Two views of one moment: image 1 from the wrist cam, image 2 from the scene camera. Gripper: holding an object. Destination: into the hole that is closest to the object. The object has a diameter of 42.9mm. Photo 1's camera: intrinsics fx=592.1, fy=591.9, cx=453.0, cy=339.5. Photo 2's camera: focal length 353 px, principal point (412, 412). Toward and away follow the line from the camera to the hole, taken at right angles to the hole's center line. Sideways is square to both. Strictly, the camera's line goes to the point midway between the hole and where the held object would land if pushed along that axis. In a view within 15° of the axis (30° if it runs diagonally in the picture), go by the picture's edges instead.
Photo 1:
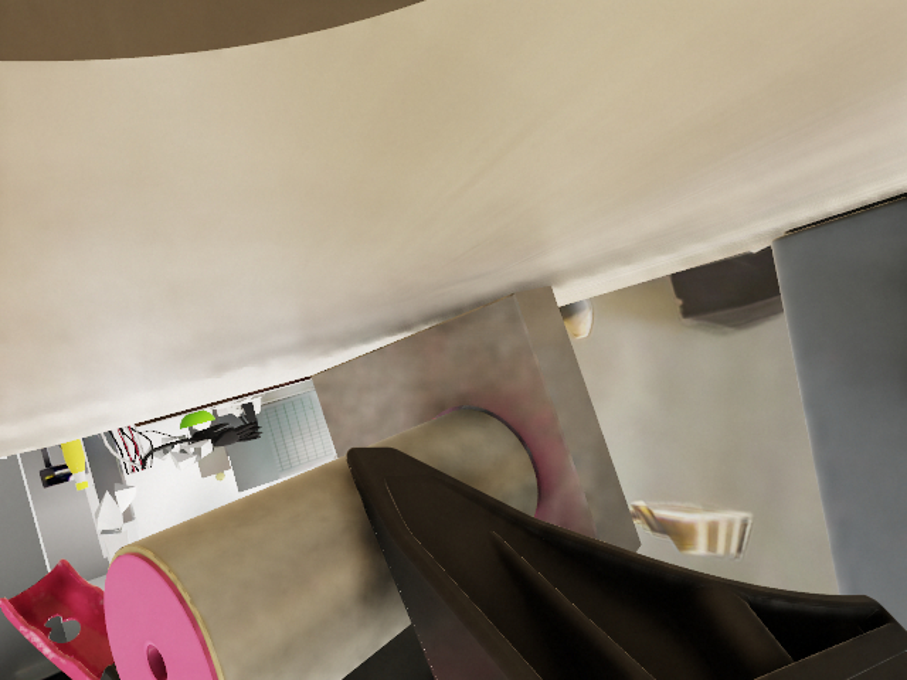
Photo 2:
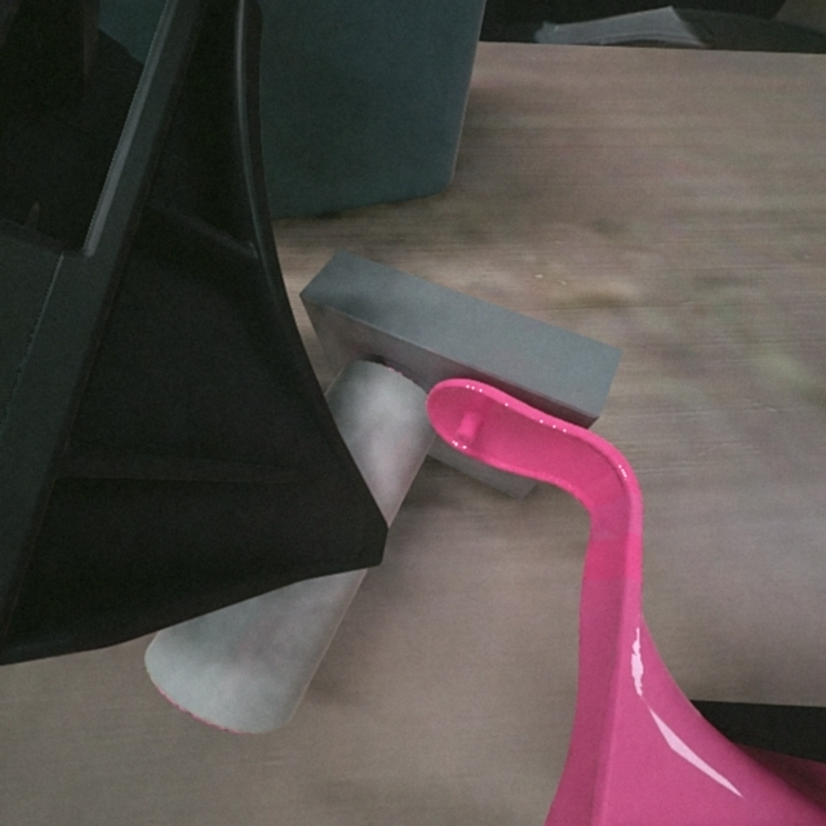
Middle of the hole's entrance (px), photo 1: (475, 475)
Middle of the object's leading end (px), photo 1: (478, 476)
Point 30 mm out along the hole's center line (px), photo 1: (415, 513)
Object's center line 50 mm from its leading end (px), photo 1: (360, 544)
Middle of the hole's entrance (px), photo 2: (399, 395)
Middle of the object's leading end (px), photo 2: (392, 396)
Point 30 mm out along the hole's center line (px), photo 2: (356, 461)
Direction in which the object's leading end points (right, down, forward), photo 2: [0.45, -0.81, 0.39]
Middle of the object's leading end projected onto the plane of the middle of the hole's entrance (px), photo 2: (394, 393)
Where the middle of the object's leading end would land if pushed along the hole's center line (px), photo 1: (480, 474)
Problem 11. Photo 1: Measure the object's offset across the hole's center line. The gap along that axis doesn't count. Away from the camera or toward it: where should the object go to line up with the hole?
Away from it
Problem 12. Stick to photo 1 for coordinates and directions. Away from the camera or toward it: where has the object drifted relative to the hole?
Toward it
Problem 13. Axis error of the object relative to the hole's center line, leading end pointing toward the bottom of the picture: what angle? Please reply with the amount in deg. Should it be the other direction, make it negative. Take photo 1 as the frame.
1
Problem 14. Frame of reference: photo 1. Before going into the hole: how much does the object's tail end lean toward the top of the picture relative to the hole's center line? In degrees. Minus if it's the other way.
1
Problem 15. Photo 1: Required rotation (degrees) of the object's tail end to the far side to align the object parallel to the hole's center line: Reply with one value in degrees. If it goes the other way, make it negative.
-2
